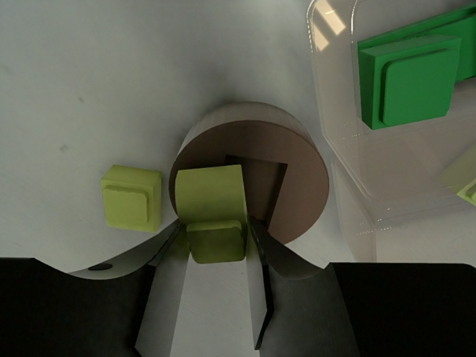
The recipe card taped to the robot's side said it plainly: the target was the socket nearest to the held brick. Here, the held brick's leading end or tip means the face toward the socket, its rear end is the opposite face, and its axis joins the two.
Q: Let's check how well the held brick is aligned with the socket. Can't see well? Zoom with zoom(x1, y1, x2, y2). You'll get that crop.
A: zoom(120, 90, 330, 300)
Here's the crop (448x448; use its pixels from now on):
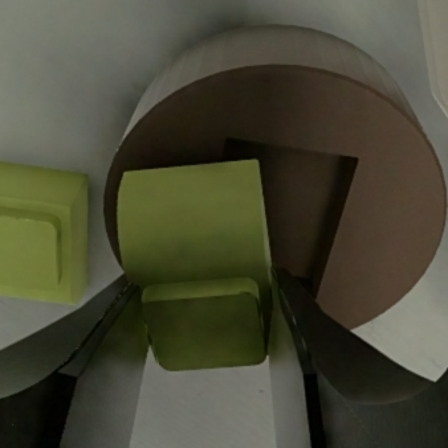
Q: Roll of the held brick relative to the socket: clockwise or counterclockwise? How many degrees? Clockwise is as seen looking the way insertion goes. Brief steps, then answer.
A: Across its leading end, its midline runs from (146,246) to (268,235)
Matched to the socket, that would run from (144,233) to (267,248)
So it's rolled about 16° counterclockwise
=> counterclockwise, 16°
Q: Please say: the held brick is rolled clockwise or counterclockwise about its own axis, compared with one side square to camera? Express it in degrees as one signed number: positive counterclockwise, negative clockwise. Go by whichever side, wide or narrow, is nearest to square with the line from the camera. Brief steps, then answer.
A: Across its leading end, its midline runs from (146,246) to (268,235)
Square to the camera, that would run from (144,235) to (267,245)
So it's rolled about 13° counterclockwise
=> +13
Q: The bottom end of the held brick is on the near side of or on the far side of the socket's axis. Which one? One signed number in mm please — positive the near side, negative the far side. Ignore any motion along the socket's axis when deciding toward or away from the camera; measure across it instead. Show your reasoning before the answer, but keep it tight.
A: Leading end at (206,240), socket at (274,228)
Gap along the axis ≈ 3.7 mm
Pushed straight in, it lands at (207,232)
Its miss has a component of 7.5 px to the far side
Scale that way ≈ 3.06 px/mm
Offset = 7.5 / 3.06 = 2.5 mm
=> -2.5
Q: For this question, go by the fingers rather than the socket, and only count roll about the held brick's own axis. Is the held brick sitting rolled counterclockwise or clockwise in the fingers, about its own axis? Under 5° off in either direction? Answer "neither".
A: counterclockwise
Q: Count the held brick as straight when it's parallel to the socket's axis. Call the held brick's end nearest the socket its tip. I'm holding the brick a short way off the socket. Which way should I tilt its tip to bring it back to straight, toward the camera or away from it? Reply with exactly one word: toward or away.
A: away
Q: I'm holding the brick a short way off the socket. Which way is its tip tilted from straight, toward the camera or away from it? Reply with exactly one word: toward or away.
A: toward
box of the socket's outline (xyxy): [201, 137, 359, 304]
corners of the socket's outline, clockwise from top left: (225,137), (359,157), (314,304), (201,288)
